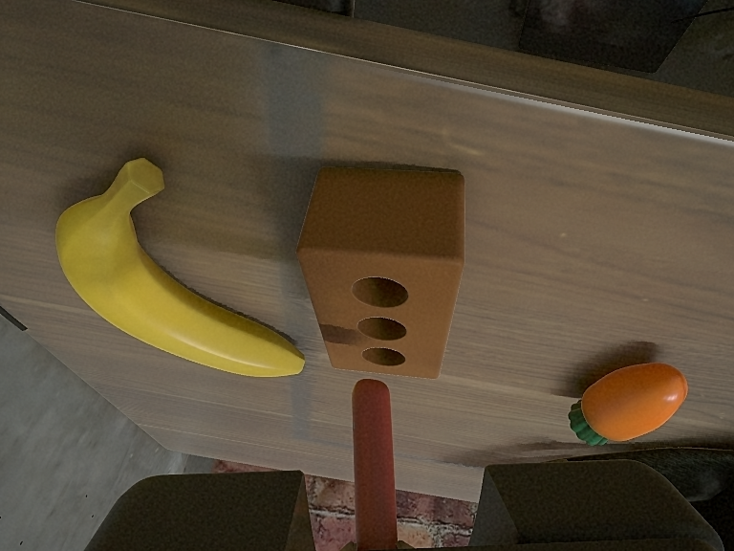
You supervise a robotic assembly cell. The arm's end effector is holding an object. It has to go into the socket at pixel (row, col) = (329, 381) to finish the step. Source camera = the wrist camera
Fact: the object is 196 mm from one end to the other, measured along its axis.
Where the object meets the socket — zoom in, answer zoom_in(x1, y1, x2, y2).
zoom_in(250, 261, 540, 551)
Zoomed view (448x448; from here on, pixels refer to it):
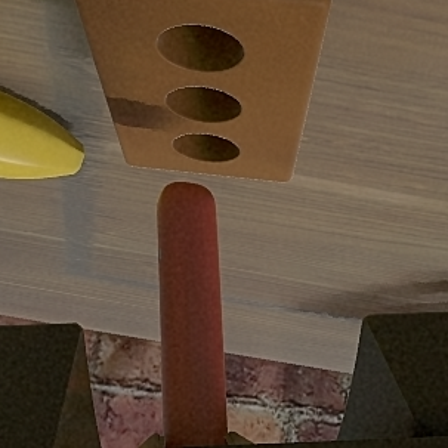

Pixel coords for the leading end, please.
(185, 186)

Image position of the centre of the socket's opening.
(203, 105)

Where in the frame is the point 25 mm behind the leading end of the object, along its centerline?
(181, 284)

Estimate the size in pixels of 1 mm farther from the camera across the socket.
1.8

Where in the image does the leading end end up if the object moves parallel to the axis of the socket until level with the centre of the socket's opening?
(194, 121)

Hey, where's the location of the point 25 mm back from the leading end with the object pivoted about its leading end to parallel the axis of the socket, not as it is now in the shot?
(172, 286)

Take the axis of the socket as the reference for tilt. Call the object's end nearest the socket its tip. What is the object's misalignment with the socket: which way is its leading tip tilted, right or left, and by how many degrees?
Left, 5 degrees

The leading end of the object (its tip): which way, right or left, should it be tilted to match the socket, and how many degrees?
Right, 5°

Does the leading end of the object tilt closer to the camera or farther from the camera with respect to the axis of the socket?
farther

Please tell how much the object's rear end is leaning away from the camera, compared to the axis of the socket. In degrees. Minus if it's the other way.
-5

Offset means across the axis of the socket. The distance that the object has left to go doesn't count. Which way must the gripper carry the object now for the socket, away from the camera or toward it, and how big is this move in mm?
Toward the camera, 10.1 mm.

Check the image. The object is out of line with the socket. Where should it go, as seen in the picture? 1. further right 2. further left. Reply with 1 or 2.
1

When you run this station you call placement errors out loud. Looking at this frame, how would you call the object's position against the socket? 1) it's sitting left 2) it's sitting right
1
